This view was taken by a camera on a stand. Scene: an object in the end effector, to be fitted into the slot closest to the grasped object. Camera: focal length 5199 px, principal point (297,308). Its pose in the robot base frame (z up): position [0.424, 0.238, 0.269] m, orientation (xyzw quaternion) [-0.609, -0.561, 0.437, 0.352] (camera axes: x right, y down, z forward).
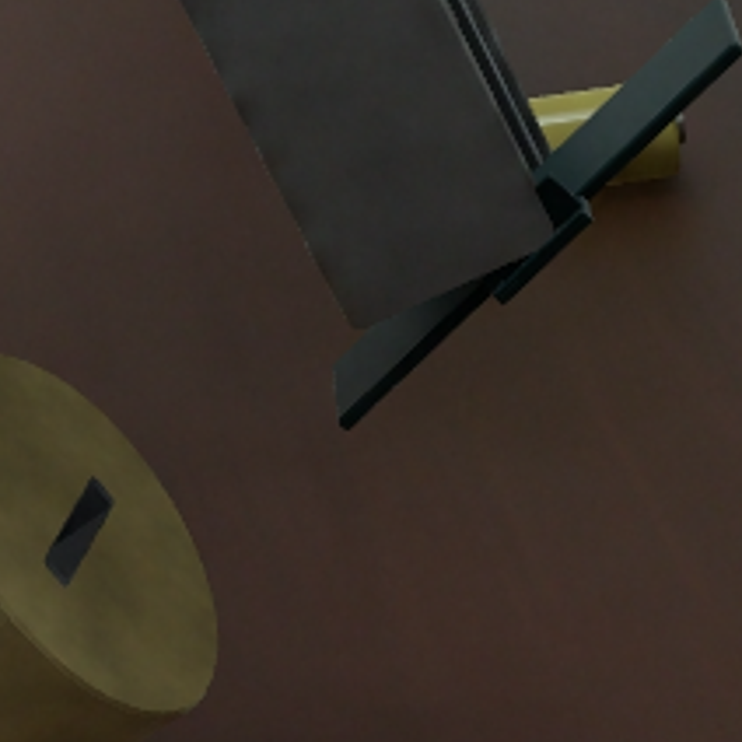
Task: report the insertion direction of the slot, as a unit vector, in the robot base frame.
[-0.19, -0.83, -0.53]

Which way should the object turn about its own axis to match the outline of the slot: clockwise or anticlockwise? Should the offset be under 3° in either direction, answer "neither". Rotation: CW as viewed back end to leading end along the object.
Clockwise

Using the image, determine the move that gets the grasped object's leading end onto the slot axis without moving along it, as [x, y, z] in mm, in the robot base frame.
[3.7, -3.3, 3.9]

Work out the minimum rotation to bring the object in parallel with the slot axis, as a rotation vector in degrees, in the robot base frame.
[-5, 8, -11]

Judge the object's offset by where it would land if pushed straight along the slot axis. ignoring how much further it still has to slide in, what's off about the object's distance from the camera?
it's too far

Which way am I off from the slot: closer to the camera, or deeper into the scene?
Deeper into the scene.

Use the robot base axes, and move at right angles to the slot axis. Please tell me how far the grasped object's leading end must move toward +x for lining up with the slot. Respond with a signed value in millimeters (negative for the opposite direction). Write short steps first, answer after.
Move toward the bottom of the picture ≈ -3.6 mm, along [0.32, 0.46, -0.83]
Move away from the viewer ≈ -5.2 mm, along [-0.93, 0.32, -0.18]
x: -3.6 × 0.32 + -5.2 × -0.93 = 3.7 mm
So: 3.7

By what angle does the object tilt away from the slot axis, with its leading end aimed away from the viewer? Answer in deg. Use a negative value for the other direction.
-11

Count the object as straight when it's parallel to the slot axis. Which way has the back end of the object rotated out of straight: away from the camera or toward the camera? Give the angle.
Away from the camera, 11°

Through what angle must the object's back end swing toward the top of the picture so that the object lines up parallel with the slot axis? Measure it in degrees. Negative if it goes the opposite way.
-9

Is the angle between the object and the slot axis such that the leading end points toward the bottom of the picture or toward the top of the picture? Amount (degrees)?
Down, 9°

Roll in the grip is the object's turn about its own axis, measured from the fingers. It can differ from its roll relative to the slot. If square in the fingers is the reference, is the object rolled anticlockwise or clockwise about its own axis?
Anticlockwise
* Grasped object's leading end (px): (338,399)
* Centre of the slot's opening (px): (79,530)
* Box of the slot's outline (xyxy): [46, 481, 111, 581]
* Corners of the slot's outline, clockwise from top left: (91,481), (111,505), (67,581), (46,557)
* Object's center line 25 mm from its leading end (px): (519,225)
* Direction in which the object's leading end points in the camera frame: [-0.70, 0.68, 0.23]
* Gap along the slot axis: 29.1 mm
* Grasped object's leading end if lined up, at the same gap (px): (299,381)
